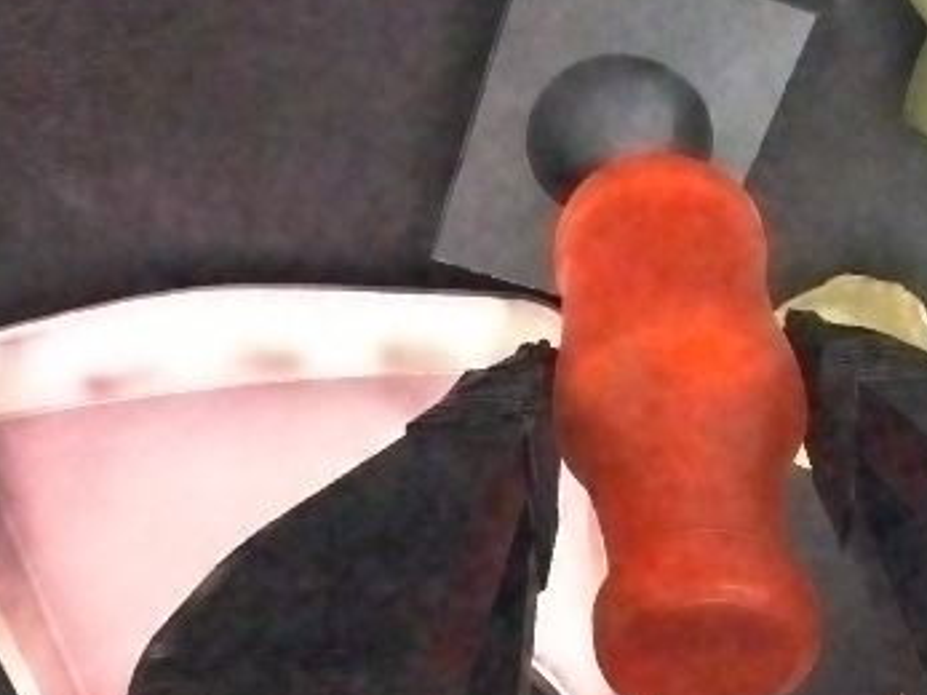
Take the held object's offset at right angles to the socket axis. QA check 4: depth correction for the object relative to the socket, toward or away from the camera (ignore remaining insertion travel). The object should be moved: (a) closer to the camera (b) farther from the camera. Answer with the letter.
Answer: a

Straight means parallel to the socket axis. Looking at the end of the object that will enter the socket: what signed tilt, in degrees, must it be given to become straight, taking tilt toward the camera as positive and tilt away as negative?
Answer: -4°

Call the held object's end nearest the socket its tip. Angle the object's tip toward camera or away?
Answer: away

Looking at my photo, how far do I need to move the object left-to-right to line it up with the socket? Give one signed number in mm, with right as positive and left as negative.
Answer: -4.7 mm
